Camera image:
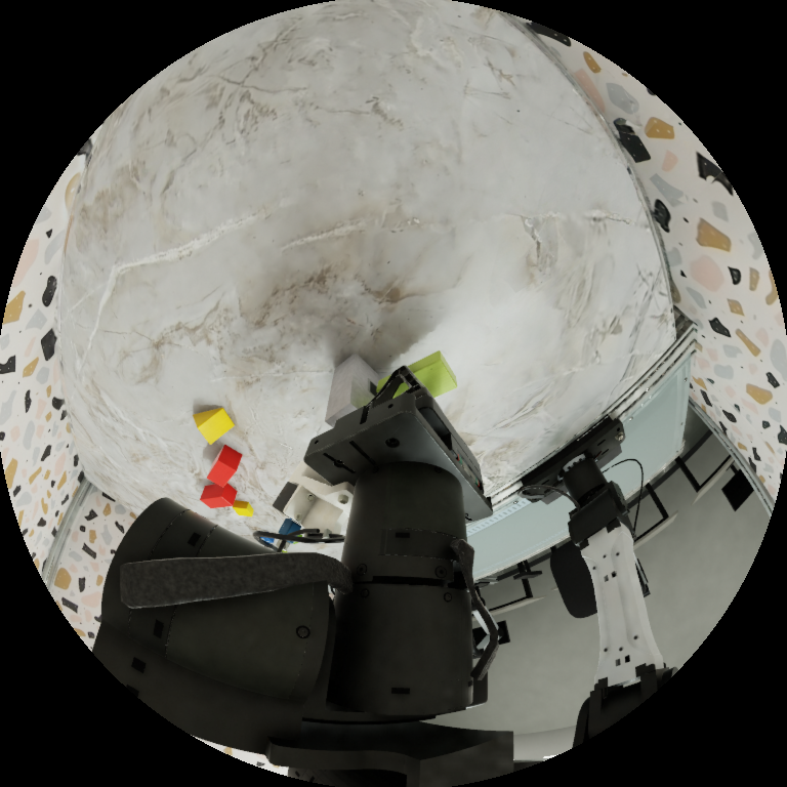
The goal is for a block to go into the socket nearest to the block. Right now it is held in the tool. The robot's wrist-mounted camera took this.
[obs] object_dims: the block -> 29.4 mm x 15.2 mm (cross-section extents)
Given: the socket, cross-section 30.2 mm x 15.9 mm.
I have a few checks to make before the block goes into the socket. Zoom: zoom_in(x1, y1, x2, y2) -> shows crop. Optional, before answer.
zoom_in(330, 320, 460, 450)
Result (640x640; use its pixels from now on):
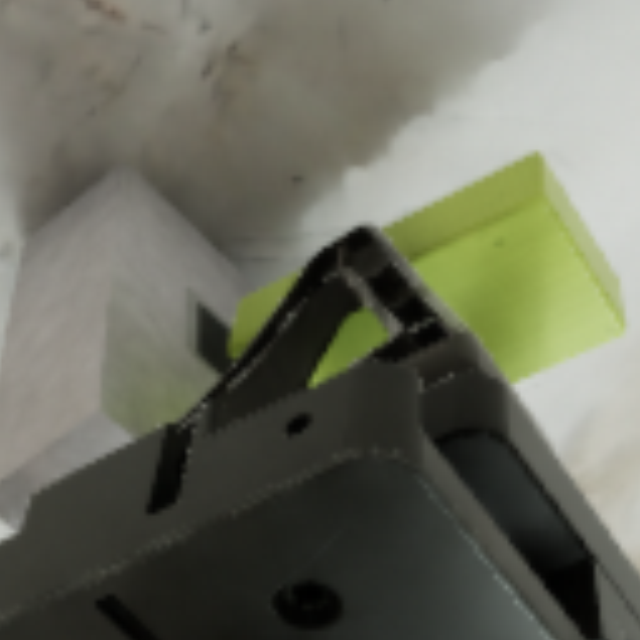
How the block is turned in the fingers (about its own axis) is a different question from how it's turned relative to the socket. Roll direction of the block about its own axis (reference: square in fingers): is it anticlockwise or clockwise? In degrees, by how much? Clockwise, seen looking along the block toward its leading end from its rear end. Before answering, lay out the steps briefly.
Across its leading end, its midline runs from [229, 323] to [326, 441]
Square in the fingers, that would run from [229, 323] to [326, 442]
So it's rolled about 0°
So: 0°
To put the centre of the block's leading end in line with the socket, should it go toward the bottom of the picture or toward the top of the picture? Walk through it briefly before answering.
Leading end at [279, 384], socket at [254, 379]
Gap along the axis ≈ 4.9 mm
Pushed straight in, it lands at [257, 399]
Its miss has a component of 18.6 px toward the bottom of the picture
Scale that way ≈ 5.77 px/mm
Offset = 18.6 / 5.77 = 3.2 mm
So: up
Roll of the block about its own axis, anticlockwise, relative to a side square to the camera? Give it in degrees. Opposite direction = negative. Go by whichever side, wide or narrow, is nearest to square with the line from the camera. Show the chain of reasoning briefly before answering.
Across its leading end, its midline runs from [229, 323] to [326, 441]
Square to the camera, that would run from [243, 306] to [316, 462]
So it's rolled about 31° anticlockwise
So: 31
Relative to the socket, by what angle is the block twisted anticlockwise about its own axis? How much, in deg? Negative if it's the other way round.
-5
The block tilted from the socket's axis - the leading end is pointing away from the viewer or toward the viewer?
away
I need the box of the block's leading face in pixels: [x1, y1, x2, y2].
[222, 297, 330, 470]
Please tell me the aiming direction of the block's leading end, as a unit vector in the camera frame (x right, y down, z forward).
[-0.83, 0.39, 0.40]
